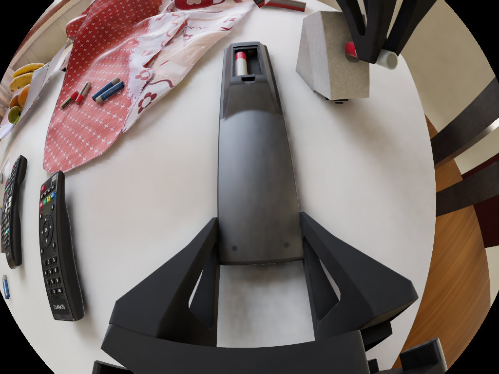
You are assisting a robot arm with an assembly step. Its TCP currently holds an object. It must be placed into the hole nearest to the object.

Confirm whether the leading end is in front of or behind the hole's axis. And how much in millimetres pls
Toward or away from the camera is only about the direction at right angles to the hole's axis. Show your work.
Leading end at (349, 48), hole at (353, 54)
Gap along the axis ≈ 0.9 mm
Pushed straight in, it lands at (349, 48)
Its miss has a component of 3.7 px toward the viewer
Scale that way ≈ 1.19 px/mm
Offset = 3.7 / 1.19 = 3.1 mm
=> 3.1 mm in front
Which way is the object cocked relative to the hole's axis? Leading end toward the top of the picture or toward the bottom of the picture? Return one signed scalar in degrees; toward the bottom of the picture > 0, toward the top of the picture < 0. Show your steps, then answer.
Leading end at (349, 48)
30 mm back along its center line: (376, 55)
If it were straight, that would be at (375, 50)
The difference has a component of 4.6 px toward the bottom of the picture
At about 1.62 px/mm, that's 4.6 / 1.62 = 2.8 mm
Its rear end leans asin(2.8 / 30) = 5° that way, so its leading end points toward the top of the picture
=> -5
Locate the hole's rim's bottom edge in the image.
(353, 63)
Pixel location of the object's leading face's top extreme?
(349, 41)
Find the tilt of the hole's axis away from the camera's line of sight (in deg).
31
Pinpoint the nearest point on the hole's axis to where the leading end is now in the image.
(353, 54)
